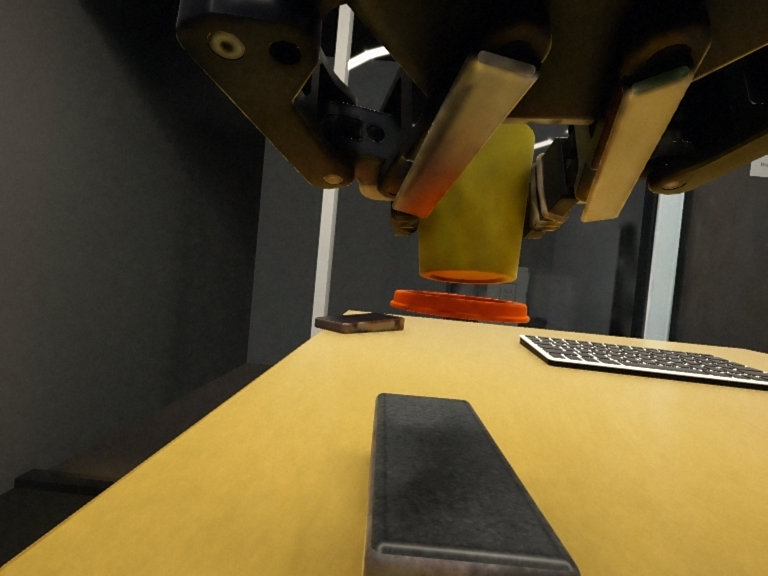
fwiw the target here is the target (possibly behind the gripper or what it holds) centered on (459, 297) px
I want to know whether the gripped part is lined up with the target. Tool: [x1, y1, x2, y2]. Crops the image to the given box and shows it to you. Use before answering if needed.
[360, 140, 590, 370]
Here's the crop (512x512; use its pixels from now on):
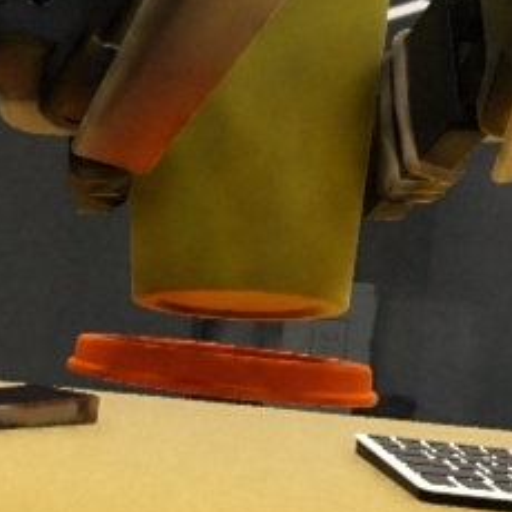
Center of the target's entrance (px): (221, 350)
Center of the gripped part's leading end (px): (237, 307)
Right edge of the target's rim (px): (341, 362)
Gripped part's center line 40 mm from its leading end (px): (249, 82)
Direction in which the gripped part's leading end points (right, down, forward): [-0.08, 0.99, -0.11]
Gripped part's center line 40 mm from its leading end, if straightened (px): (261, 72)
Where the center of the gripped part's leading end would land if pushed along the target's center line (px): (232, 351)
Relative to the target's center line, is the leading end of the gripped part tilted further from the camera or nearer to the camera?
Nearer
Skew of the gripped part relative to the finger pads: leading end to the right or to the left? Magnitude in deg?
Left, 3 degrees
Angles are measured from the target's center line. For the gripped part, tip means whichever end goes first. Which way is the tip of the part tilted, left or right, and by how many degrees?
Right, 3 degrees
